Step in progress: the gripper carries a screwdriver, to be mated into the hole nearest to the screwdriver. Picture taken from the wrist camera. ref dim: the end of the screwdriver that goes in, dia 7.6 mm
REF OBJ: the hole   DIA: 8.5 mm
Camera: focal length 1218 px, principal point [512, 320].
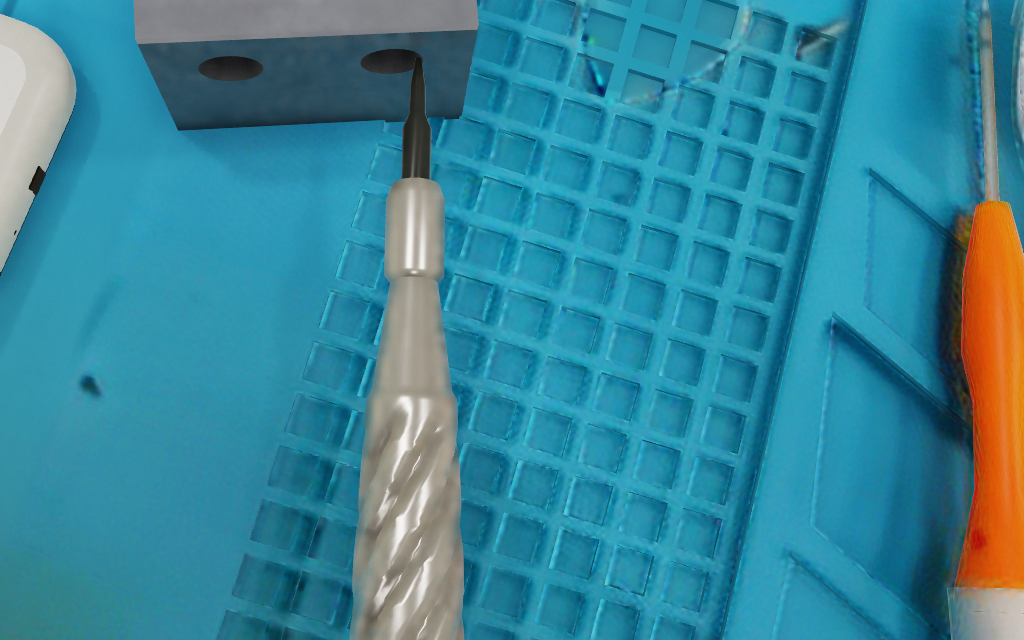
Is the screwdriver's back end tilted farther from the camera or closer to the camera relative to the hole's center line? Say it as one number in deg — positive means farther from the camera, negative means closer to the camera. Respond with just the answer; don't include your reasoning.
-3
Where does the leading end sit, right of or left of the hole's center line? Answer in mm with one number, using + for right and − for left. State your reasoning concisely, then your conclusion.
Leading end at [418, 58], hole at [391, 61]
Gap along the axis ≈ 1.1 mm
Pushed straight in, it lands at [417, 50]
Its miss has a component of 26.7 px right
Scale that way ≈ 7.47 px/mm
Offset = 26.7 / 7.47 = 3.6 mm
Answer: 3.6
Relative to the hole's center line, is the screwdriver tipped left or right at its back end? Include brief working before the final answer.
Leading end at [418, 58]
50 mm back along its center line: [411, 431]
If it were straight, that would be at [449, 433]
The difference has a component of 38.2 px left
At about 8.08 px/mm, that's 38.2 / 8.08 = 4.7 mm
Its back end leans asin(4.7 / 50) = 5° that way, so its leading end points right
Answer: left
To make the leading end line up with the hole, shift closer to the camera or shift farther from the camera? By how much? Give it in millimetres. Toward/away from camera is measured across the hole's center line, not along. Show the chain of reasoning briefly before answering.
Leading end at [418, 58], hole at [391, 61]
Gap along the axis ≈ 1.1 mm
Pushed straight in, it lands at [417, 50]
Its miss has a component of 9.2 px closer to the camera
Scale that way ≈ 2.98 px/mm
Offset = 9.2 / 2.98 = 3.1 mm
Answer: 3.1 mm farther
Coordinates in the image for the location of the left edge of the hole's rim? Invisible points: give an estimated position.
[360, 63]
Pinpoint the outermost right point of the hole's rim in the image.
[423, 59]
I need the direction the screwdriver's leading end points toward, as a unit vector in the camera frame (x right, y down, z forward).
[0.00, -0.97, 0.24]
